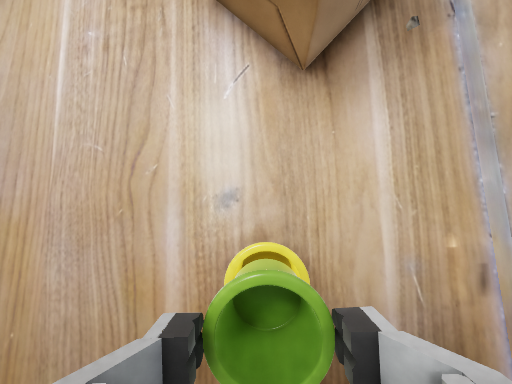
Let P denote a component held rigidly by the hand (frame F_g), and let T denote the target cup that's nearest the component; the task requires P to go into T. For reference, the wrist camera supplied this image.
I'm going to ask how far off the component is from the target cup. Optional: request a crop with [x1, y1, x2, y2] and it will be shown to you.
[150, 200, 330, 380]
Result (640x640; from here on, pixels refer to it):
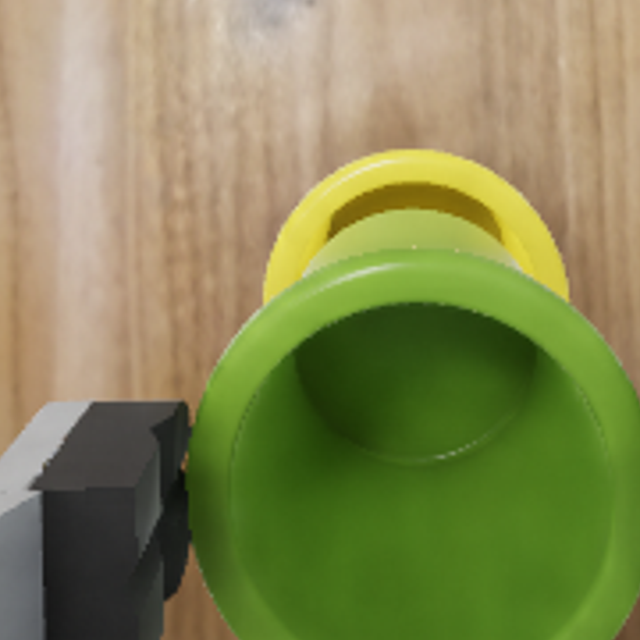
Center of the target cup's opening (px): [415, 310]
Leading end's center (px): [414, 334]
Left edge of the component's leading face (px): [287, 334]
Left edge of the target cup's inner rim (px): [289, 309]
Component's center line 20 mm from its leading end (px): [416, 409]
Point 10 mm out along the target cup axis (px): [415, 332]
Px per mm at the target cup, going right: 5.7
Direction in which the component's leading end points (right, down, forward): [0.03, 0.01, 1.00]
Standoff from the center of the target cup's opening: 17.0 mm
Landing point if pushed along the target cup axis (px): [413, 298]
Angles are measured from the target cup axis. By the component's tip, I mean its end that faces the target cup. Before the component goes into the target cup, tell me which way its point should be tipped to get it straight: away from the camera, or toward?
Away
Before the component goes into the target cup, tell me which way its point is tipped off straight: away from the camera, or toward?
Toward
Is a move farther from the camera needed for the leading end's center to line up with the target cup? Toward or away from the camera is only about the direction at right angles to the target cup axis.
Yes
